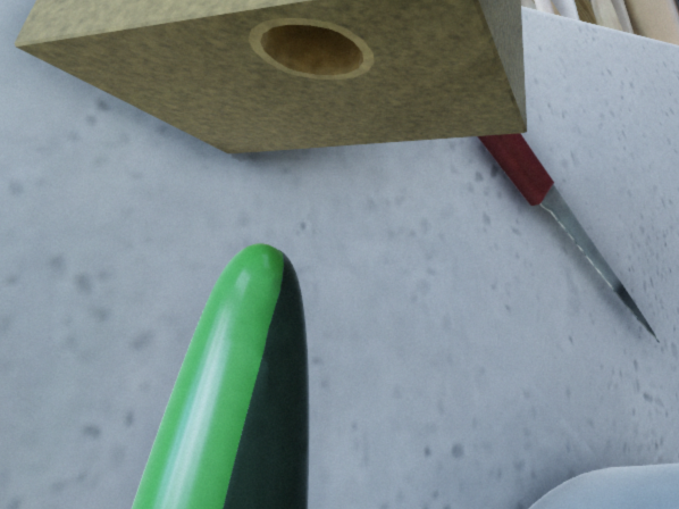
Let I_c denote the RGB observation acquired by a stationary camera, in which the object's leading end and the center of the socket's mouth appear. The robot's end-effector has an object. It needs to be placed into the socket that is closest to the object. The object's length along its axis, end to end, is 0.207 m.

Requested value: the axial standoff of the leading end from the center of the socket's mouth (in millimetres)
29.5 mm

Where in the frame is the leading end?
(263, 243)

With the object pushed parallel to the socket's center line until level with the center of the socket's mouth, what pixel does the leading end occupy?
(301, 50)

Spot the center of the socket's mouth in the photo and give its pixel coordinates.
(313, 52)

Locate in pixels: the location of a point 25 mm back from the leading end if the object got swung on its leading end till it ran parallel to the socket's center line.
(217, 483)

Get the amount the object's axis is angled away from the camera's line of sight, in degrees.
83 degrees

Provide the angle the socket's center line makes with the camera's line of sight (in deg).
61 degrees

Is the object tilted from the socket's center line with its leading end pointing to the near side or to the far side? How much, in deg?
Near side, 1 degree
